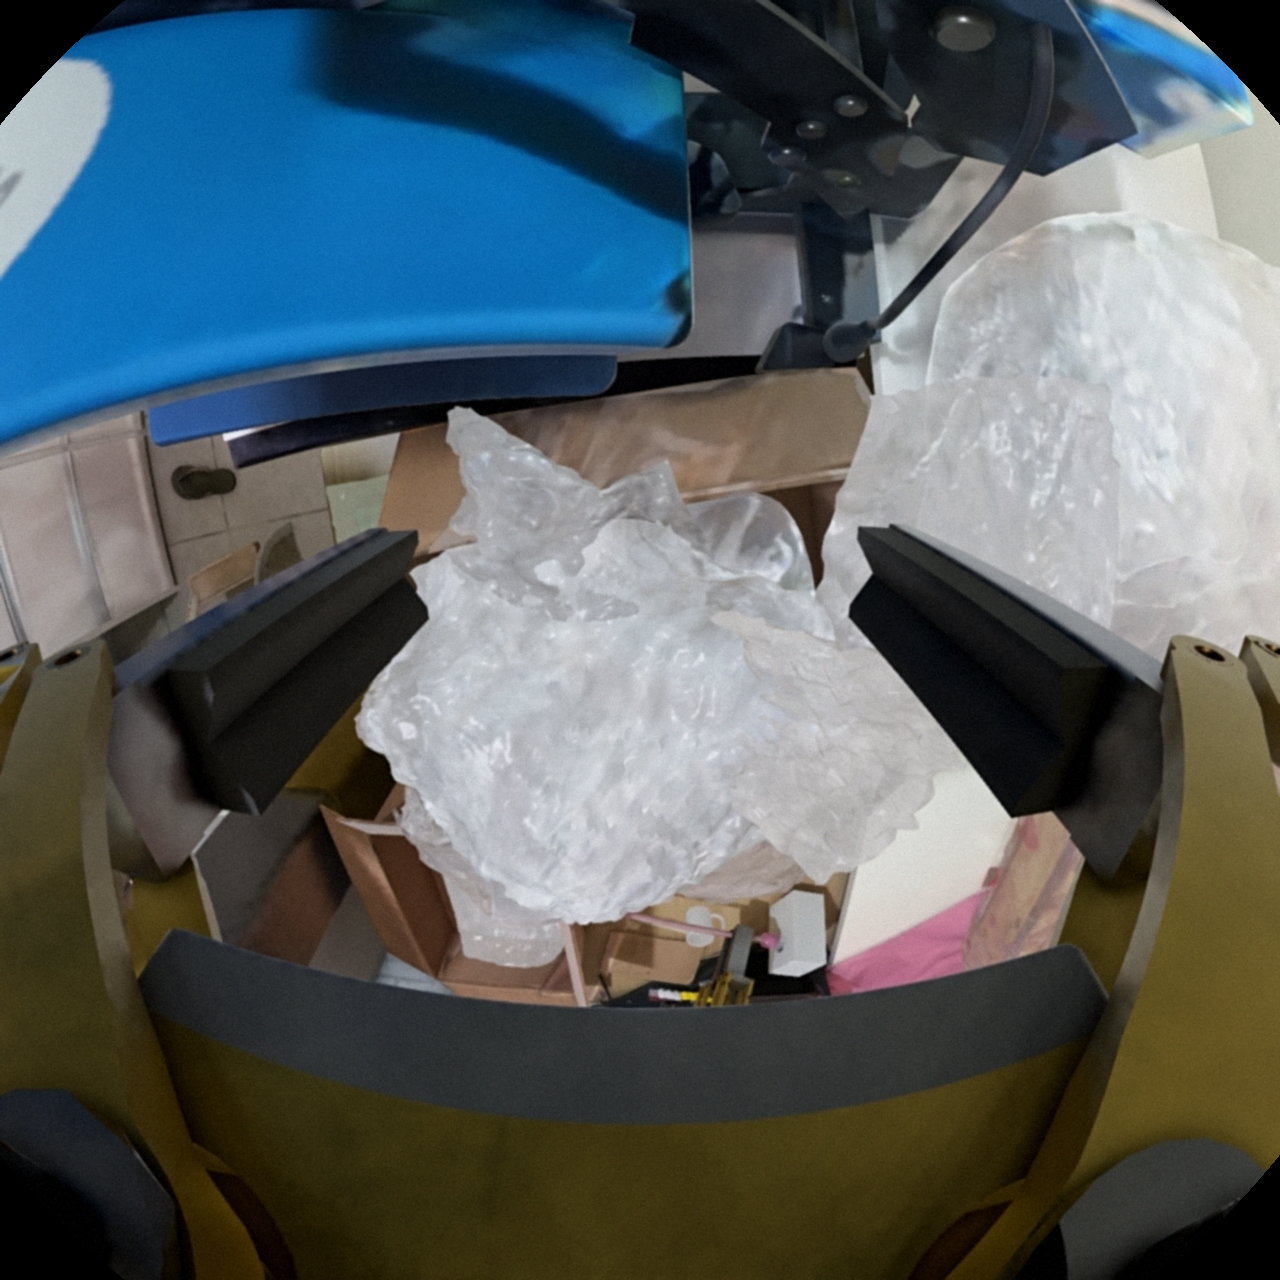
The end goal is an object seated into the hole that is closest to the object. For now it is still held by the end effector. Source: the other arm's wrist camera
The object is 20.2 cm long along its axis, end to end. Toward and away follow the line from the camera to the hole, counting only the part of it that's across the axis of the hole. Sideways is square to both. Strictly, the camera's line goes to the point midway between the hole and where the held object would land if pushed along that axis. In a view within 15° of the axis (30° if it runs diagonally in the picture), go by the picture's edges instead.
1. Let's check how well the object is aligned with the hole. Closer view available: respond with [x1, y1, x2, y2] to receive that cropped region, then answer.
[720, 910, 820, 1010]
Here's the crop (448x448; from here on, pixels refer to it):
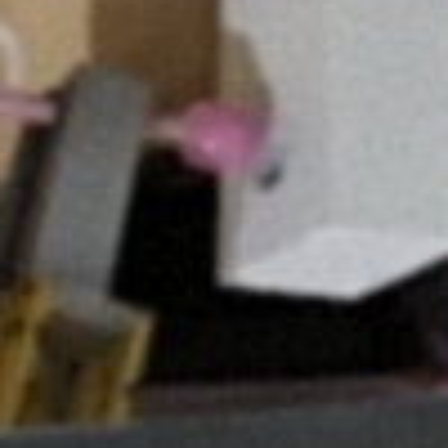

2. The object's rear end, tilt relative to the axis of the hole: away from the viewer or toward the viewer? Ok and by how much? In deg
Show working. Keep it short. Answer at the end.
If it were straight, the object would be seen about 63° from end-on
It's seen about 62° from end-on
Its rear end leans 63 - 62 = 1° toward the viewer, so its leading end points away from the viewer
=> 1° toward

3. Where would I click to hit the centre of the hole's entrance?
[269, 155]

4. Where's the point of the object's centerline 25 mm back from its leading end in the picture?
[177, 131]

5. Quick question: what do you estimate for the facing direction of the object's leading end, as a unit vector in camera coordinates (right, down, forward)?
[0.94, 0.31, 0.12]

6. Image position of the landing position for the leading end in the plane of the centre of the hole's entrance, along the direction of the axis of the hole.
[269, 144]
